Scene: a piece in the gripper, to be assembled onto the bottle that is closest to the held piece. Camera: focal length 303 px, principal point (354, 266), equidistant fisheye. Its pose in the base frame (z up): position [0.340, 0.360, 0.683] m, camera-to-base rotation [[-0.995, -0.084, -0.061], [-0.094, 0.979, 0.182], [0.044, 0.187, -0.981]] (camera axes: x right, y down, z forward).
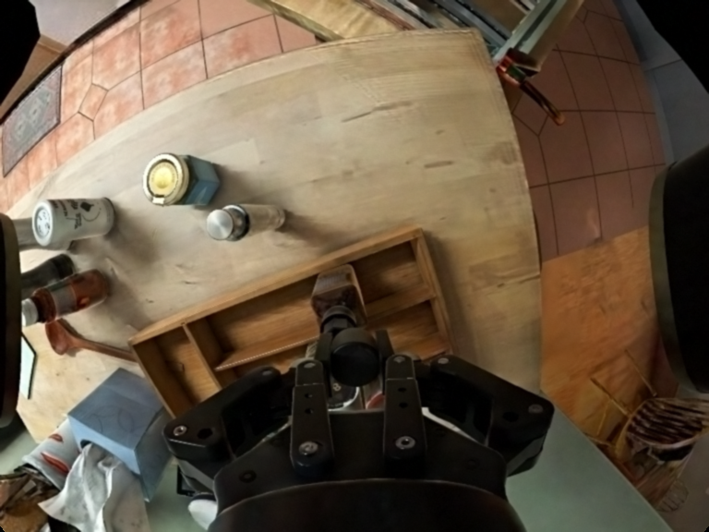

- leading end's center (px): (354, 348)
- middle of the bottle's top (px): (338, 342)
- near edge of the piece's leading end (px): (353, 327)
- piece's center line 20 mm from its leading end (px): (355, 365)
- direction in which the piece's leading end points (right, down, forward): [-0.03, -0.18, 0.98]
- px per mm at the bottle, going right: 1.6
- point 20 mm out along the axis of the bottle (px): (338, 357)
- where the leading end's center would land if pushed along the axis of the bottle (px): (353, 336)
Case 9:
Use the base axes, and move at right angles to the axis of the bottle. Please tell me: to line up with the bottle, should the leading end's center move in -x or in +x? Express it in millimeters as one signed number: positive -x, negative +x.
-8.4
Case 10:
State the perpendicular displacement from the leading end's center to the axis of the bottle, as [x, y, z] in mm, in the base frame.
[8.4, 4.9, 0.0]
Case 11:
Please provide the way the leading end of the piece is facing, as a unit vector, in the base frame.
[-0.02, 0.00, -1.00]
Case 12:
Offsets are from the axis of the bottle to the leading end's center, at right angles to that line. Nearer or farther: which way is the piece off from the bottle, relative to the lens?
Nearer
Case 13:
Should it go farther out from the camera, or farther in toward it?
Farther out from the camera, 3.8 mm.
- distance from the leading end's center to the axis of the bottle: 9.7 mm
